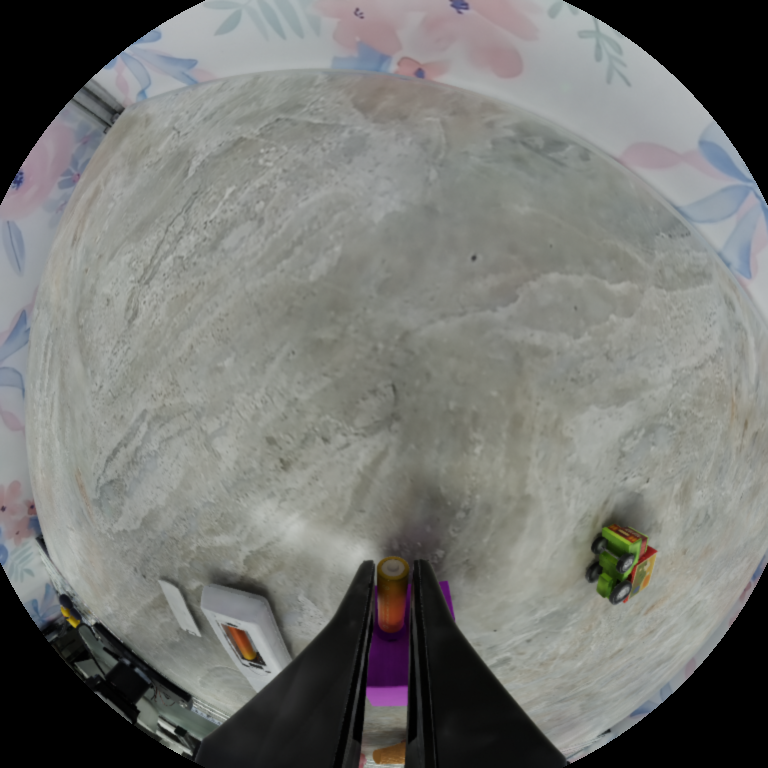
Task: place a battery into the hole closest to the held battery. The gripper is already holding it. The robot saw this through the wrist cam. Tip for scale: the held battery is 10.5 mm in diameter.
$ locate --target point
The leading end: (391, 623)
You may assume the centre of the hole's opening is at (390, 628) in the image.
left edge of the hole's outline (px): (374, 630)
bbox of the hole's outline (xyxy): [374, 616, 406, 641]
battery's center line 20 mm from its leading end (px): (391, 601)
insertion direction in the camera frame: [0.07, 0.96, 0.27]
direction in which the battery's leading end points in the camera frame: [0.00, 0.96, 0.29]
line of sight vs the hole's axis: 26°
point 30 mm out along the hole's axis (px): (386, 593)
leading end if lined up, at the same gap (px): (390, 627)
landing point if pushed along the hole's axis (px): (391, 625)
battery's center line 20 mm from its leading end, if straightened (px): (388, 601)
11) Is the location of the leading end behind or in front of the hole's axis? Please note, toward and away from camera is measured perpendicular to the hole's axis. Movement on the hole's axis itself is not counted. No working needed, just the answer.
behind
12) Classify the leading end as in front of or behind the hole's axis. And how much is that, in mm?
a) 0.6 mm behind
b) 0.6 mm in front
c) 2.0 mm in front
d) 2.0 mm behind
d
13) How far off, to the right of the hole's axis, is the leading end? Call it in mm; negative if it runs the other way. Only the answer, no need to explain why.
0.5
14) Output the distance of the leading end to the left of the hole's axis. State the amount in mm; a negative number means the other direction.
-0.5
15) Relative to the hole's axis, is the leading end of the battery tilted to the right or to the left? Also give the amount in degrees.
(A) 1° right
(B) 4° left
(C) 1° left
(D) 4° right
B
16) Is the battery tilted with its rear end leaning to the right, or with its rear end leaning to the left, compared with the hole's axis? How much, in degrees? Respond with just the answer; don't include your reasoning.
right, 4°
